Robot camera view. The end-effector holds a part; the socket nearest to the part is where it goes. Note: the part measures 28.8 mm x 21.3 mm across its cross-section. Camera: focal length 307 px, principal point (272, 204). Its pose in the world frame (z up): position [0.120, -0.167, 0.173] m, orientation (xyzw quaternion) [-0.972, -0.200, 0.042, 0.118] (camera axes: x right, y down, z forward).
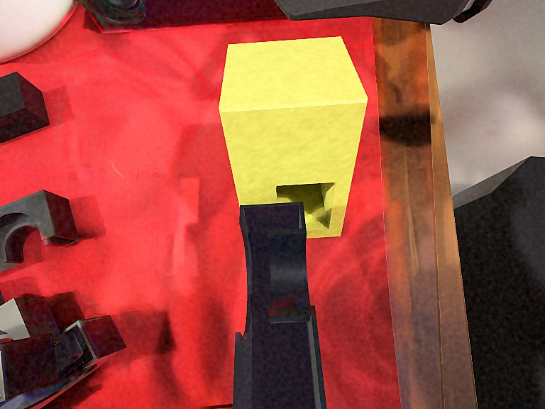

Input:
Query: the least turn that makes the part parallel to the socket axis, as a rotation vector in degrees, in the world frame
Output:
[-4, -2, 0]
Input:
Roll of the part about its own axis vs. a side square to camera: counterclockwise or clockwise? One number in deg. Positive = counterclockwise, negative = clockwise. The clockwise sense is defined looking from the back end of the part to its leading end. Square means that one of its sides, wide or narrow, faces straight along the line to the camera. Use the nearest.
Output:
1.7
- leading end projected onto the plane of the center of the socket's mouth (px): (272, 203)
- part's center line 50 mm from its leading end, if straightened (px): (279, 376)
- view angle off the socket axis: 50.9 degrees
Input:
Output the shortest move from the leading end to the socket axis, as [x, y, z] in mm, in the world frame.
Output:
[12.5, 3.7, -4.7]
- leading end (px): (273, 226)
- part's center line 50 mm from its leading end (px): (280, 378)
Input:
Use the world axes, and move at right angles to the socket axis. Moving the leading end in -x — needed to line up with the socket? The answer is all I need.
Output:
no
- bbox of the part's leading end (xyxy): [239, 201, 303, 246]
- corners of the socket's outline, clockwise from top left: (275, 185), (335, 182), (328, 229), (278, 232)
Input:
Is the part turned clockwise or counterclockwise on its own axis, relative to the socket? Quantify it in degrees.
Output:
counterclockwise, 0.2 degrees
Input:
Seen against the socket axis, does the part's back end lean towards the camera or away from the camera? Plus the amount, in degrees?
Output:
away, 4.4 degrees
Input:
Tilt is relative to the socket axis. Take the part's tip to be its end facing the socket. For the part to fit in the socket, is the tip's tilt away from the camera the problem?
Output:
No
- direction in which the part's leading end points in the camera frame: [-0.03, -0.81, 0.59]
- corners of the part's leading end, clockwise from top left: (239, 205), (303, 201), (301, 243), (249, 246)
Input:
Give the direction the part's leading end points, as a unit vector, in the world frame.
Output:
[-0.41, 0.83, -0.37]
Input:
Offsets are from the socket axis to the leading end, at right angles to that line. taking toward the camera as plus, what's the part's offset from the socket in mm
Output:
+6 mm
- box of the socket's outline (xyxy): [275, 182, 335, 232]
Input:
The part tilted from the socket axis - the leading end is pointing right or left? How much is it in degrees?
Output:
right, 0.3 degrees
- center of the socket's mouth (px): (304, 209)
